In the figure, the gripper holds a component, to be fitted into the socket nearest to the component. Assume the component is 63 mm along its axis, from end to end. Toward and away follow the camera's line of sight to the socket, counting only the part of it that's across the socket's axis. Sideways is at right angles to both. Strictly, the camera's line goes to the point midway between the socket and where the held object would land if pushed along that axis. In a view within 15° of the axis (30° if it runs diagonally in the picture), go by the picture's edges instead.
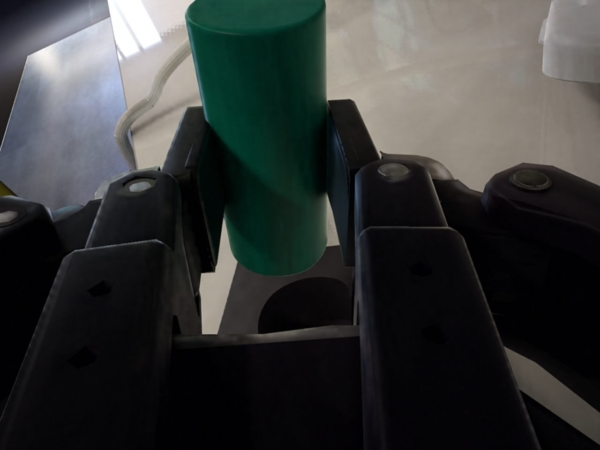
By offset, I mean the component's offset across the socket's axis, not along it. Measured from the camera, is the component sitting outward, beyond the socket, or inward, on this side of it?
Outward
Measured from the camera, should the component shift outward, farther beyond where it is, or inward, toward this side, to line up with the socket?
Inward
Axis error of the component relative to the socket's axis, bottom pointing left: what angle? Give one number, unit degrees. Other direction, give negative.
+15
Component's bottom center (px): (280, 240)
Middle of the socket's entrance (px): (305, 316)
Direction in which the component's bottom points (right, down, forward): [0.04, 0.74, 0.67]
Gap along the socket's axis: 33.4 mm
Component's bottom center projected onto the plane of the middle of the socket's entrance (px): (315, 309)
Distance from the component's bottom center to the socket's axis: 3.9 mm
